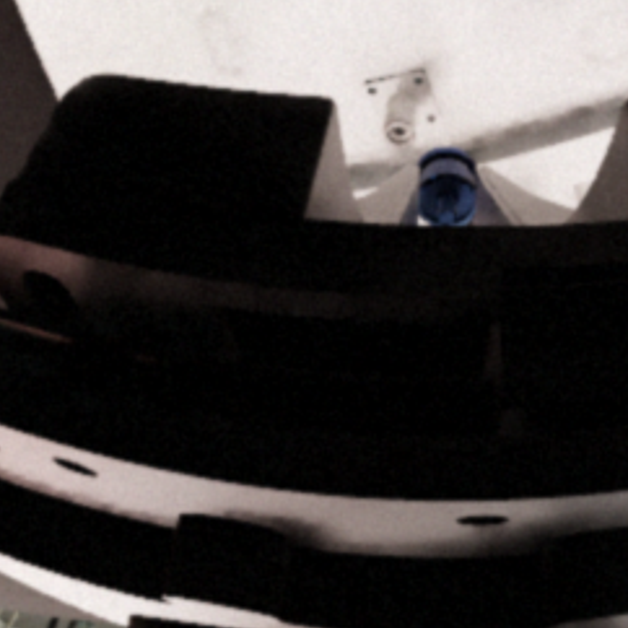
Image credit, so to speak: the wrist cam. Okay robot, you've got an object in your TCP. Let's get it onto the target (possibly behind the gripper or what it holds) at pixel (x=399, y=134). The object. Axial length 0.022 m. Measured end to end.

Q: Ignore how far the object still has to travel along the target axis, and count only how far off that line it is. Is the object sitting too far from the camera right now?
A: No
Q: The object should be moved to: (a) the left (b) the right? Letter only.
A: a
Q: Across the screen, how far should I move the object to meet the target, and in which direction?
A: 11.2 mm to the left
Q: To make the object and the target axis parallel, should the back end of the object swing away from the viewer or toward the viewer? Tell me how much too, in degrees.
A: away, 12°
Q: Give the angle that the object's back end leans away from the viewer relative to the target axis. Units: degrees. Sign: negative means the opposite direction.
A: -12
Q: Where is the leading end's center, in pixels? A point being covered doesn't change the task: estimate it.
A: (446, 174)
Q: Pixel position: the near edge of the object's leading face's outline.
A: (447, 145)
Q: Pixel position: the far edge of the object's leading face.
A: (445, 202)
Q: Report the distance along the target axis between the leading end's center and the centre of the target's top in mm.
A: 23.0 mm
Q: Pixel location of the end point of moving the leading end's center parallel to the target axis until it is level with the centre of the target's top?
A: (445, 121)
